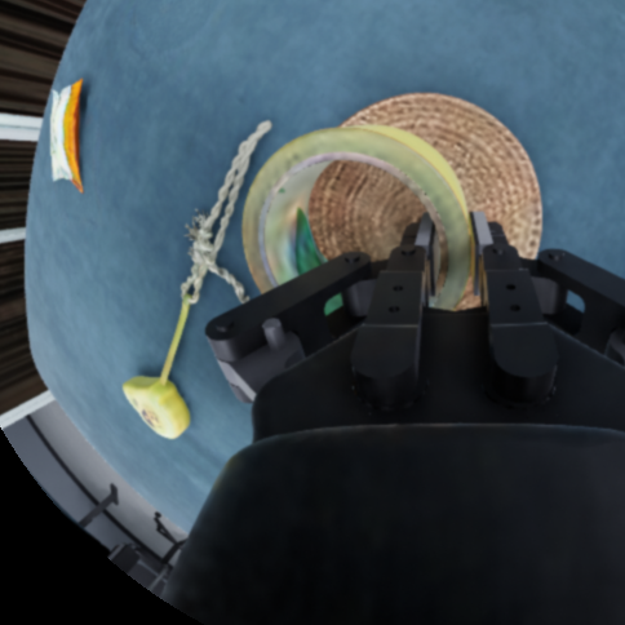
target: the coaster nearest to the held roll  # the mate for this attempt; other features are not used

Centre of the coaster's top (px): [416, 219]
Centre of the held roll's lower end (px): [373, 219]
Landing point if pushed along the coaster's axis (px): [385, 212]

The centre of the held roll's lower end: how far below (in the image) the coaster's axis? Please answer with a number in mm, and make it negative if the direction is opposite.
-3.6

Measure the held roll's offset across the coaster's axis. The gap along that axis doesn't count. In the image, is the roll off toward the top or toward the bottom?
Top

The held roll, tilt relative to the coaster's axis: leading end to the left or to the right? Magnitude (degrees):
Left, 1.1 degrees

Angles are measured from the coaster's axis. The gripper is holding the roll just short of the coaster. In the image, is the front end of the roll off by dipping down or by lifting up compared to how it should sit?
up

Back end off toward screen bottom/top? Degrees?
Toward screen bottom, 8.2°

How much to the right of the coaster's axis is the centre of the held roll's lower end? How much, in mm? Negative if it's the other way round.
-19.7

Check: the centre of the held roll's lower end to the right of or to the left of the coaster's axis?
Left
